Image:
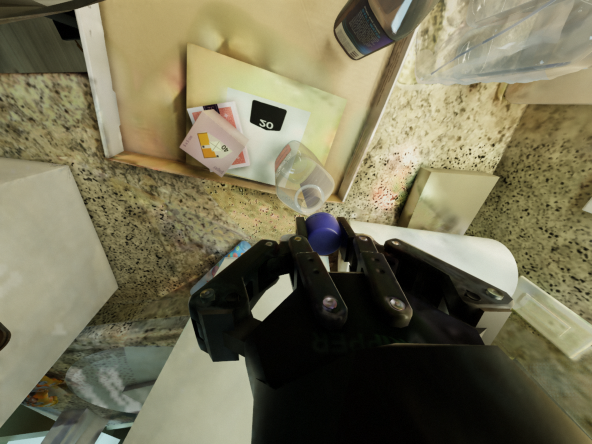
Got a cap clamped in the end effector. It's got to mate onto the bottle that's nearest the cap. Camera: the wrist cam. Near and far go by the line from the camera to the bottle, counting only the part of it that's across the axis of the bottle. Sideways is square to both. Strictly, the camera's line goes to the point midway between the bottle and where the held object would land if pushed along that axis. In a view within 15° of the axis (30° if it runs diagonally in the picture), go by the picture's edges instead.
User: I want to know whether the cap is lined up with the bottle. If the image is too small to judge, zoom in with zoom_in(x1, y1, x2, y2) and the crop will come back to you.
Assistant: zoom_in(270, 180, 370, 280)
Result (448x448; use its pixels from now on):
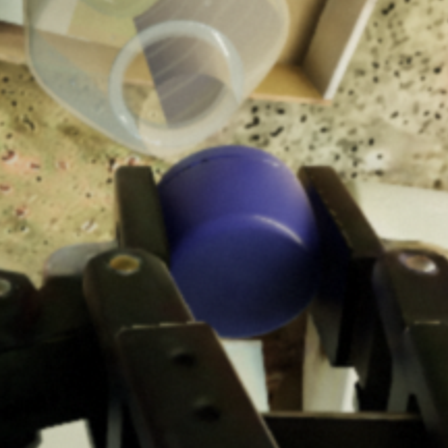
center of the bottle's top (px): (189, 120)
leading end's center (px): (224, 205)
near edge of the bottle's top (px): (172, 77)
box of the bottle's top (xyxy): [139, 74, 240, 164]
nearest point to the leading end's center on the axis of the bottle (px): (222, 207)
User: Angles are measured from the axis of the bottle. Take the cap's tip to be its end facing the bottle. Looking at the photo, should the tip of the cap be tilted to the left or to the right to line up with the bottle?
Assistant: To the left.
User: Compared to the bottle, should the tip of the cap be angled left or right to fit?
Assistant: Left.
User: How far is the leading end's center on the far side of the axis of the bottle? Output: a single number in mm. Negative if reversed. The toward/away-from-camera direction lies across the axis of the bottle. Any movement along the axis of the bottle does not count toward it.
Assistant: -0.2
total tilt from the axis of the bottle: 7°
